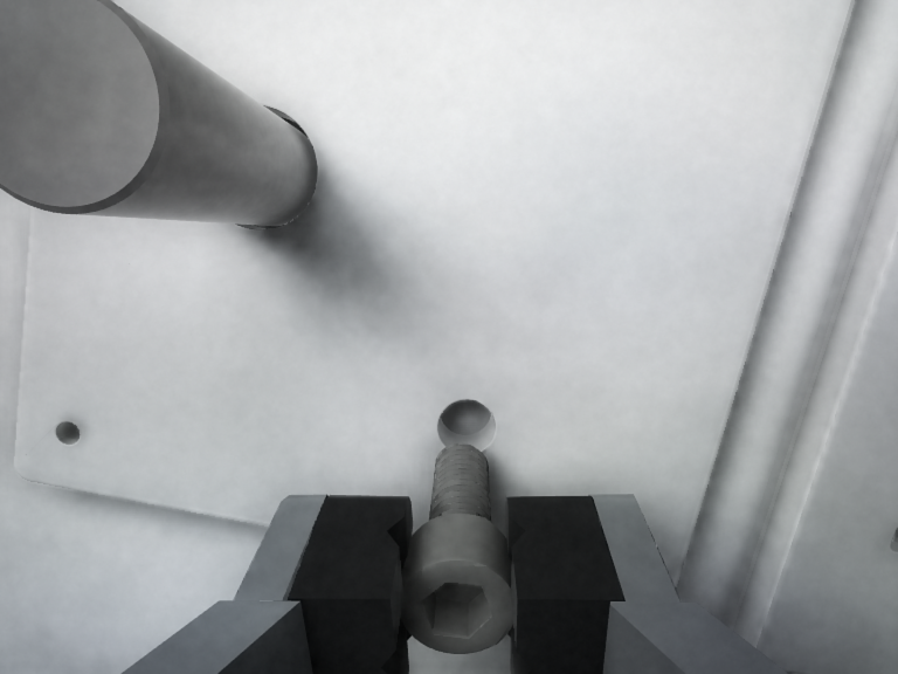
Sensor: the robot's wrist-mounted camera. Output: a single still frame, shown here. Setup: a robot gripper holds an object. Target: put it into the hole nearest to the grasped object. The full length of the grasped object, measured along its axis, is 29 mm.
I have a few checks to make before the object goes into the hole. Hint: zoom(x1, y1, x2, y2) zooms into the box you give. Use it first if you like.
zoom(330, 340, 620, 630)
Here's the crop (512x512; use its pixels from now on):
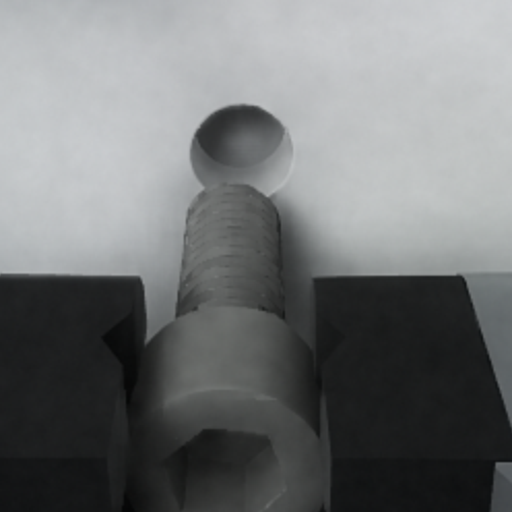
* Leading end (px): [233, 221]
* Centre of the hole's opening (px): [241, 154]
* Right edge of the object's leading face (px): [280, 219]
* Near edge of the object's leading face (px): [230, 178]
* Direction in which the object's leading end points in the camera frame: [0.04, -0.32, 0.95]
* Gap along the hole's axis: 2.5 mm
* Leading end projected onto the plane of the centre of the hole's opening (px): [233, 209]
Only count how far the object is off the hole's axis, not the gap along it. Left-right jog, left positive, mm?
-1.0 mm
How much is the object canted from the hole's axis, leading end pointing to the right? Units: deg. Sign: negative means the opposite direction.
2
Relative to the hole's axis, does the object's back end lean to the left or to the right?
Left
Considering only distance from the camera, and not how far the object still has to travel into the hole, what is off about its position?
It is too far from the camera
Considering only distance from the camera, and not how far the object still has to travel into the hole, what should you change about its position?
Move it closer to the camera
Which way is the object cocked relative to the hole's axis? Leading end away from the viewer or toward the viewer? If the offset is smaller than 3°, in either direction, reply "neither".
Toward
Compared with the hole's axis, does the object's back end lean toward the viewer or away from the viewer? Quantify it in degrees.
Away, 8°
